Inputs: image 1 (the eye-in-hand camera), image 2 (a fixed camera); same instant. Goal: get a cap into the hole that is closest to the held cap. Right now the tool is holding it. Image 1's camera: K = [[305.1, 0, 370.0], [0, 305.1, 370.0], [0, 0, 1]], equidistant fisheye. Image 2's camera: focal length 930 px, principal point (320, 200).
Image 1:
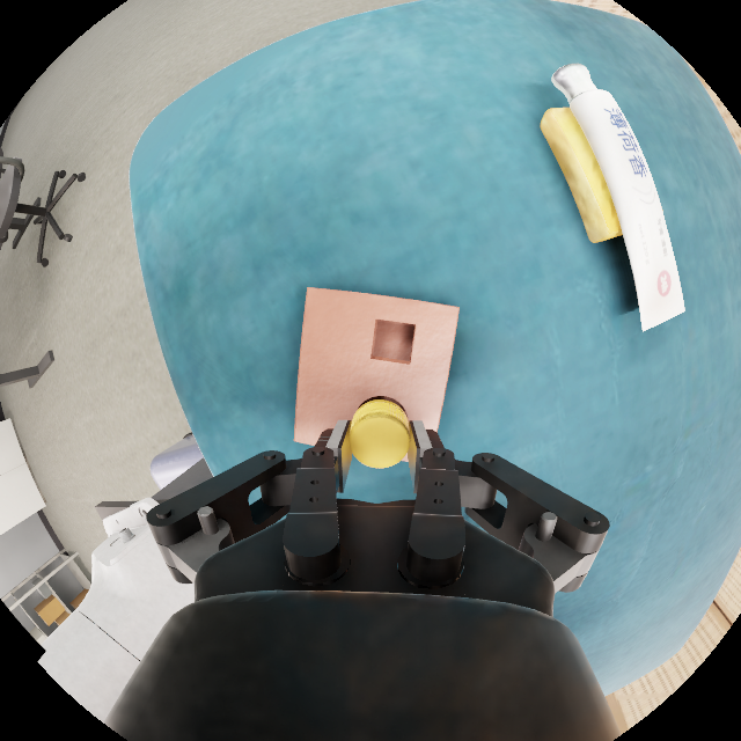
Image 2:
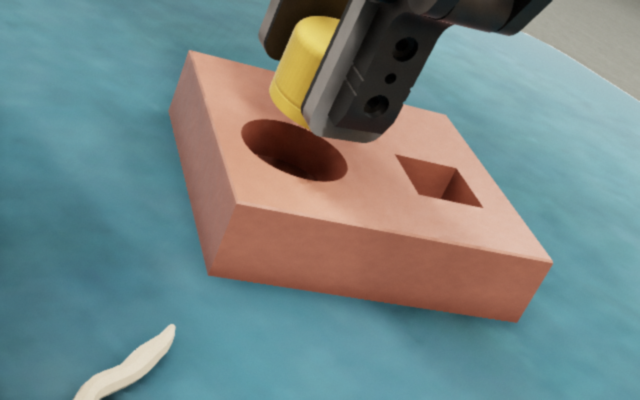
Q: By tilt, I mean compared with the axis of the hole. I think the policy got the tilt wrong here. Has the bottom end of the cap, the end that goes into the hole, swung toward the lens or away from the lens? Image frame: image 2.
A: away
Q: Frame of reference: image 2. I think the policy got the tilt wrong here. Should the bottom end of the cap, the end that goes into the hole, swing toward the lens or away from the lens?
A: toward
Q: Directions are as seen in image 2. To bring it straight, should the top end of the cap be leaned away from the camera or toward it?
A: Lean it 4 degrees away from the camera.
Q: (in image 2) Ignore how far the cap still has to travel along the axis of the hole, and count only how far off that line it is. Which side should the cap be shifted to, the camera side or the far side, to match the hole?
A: The camera side, 1.0 mm.
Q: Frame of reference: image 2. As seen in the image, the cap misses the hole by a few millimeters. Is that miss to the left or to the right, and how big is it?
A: To the right, 2.3 mm
